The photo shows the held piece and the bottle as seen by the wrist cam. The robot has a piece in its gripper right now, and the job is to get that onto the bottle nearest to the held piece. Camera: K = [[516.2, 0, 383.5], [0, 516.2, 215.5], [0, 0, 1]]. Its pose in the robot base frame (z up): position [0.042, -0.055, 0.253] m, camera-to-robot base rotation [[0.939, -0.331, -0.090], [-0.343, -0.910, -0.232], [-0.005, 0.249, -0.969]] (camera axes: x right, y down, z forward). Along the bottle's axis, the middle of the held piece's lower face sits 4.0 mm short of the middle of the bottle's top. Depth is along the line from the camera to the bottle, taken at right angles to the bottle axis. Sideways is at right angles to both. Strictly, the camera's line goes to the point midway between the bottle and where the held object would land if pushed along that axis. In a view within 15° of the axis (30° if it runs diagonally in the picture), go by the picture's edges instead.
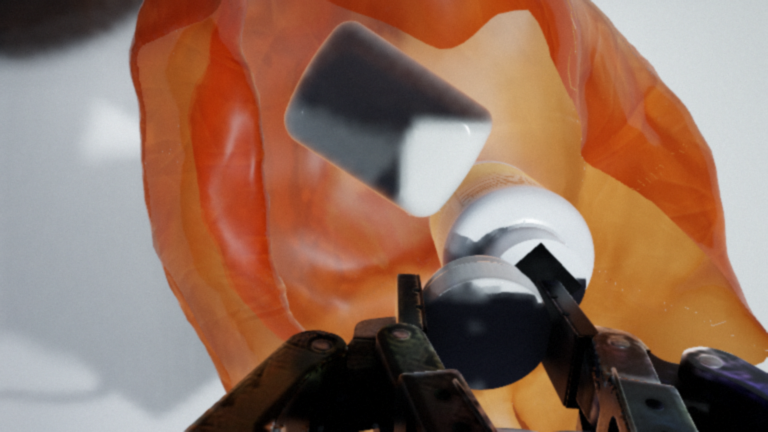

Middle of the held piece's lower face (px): x=475, y=305
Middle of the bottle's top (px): x=536, y=285
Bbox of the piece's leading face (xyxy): [419, 255, 533, 351]
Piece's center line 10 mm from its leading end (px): x=480, y=324
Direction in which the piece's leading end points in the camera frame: [0.01, -0.40, 0.92]
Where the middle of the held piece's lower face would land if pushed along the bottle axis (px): x=473, y=300

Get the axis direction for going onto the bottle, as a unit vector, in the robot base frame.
[0.00, 0.00, -1.00]

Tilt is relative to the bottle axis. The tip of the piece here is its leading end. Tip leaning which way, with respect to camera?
Toward the camera.

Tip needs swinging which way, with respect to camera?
Away from the camera.

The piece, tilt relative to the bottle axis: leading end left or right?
Right

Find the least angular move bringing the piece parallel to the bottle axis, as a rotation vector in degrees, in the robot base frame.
[-8, 3, 0]

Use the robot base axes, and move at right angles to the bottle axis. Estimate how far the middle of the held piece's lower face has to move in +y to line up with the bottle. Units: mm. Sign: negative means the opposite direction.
-2.1

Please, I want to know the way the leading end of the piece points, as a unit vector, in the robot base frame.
[0.06, 0.14, -0.99]
